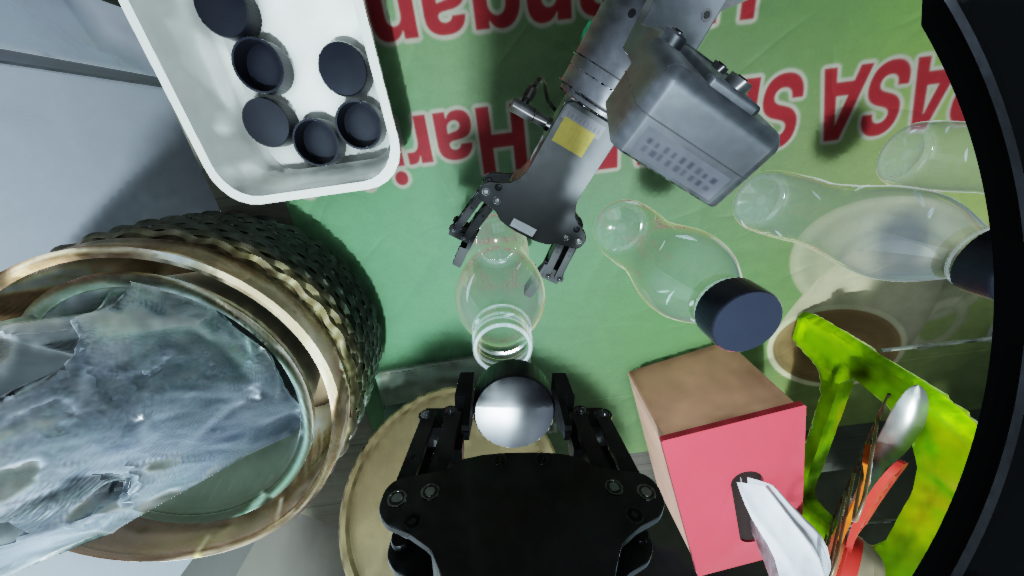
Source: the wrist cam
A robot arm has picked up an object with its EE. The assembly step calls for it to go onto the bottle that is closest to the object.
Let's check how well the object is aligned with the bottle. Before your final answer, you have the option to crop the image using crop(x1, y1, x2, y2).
crop(420, 300, 610, 490)
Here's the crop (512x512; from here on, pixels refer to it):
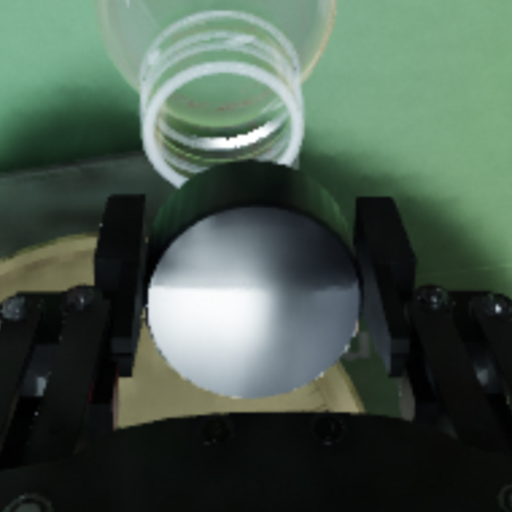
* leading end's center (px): [249, 253]
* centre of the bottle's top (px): [223, 134]
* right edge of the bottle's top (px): [304, 128]
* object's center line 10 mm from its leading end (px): [252, 281]
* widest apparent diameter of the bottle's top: 162 px
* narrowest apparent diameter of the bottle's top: 133 px
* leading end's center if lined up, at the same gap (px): [226, 185]
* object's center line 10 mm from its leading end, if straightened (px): [252, 290]
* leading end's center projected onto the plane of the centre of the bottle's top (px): [245, 199]
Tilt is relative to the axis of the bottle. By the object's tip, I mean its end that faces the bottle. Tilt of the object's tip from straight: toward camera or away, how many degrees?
Away, 12°
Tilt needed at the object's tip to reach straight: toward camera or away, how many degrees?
Toward, 12°
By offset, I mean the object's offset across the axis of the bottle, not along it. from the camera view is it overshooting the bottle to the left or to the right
to the right
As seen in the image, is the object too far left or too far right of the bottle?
Too far right
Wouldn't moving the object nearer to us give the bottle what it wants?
Yes
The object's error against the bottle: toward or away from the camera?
Away
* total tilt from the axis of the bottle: 12°
